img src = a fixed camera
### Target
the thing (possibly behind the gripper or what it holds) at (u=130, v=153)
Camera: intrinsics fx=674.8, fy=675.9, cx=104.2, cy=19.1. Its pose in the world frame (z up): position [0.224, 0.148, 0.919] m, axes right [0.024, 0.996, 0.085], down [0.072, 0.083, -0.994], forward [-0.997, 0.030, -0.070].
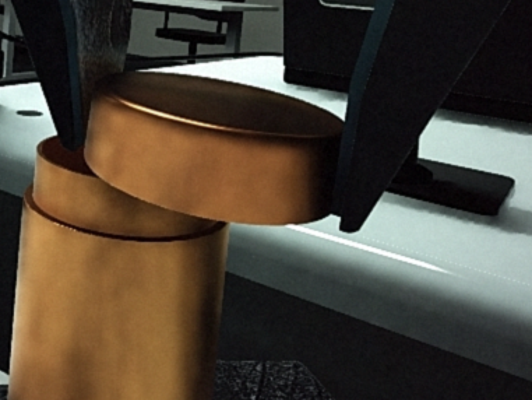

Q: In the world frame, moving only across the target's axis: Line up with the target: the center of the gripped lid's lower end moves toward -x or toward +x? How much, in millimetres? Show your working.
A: Move to the right ≈ -11.3 mm, along [0.14, 0.99, 0.00]
Move further from the camera ≈ 17.3 mm, along [-0.99, 0.14, 0.00]
x: -11.3 × 0.14 + 17.3 × -0.99 = -18.7 mm
Final answer: -x, 18.7 mm
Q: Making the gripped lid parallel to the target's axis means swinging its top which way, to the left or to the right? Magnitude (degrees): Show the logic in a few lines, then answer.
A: Leading end at (206, 173)
10 mm back along its center line: (219, 100)
If it were straight, that would be at (214, 99)
The difference has a component of 5.1 px to the right
At about 7.65 px/mm, that's 5.1 / 7.65 = 0.7 mm
Its top leans asin(0.7 / 10) = 4° that way, so its leading end points to the left
Final answer: left, 4°
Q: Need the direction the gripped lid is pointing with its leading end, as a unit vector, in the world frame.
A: [-0.04, -0.06, -1.00]
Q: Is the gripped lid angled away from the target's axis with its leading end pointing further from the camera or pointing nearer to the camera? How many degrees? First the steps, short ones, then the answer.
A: If it were straight, the gripped lid would be seen about 74° from end-on
It's seen about 73° from end-on
Its top leans 74 - 73 = 1° nearer to the camera, so its leading end points further from the camera
Final answer: further, 1°
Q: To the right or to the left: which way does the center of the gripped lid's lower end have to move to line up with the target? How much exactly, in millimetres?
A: left, 11.3 mm
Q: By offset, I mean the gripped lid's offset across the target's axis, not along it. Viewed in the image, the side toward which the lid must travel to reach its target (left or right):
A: Left
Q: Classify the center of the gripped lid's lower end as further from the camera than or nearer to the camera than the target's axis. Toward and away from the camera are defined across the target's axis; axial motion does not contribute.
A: nearer
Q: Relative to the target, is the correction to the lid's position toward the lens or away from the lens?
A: Away from the lens
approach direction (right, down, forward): [-0.08, 0.99, 0.07]
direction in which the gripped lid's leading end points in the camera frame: [-0.15, 0.98, 0.10]
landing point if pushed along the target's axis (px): (204, 196)
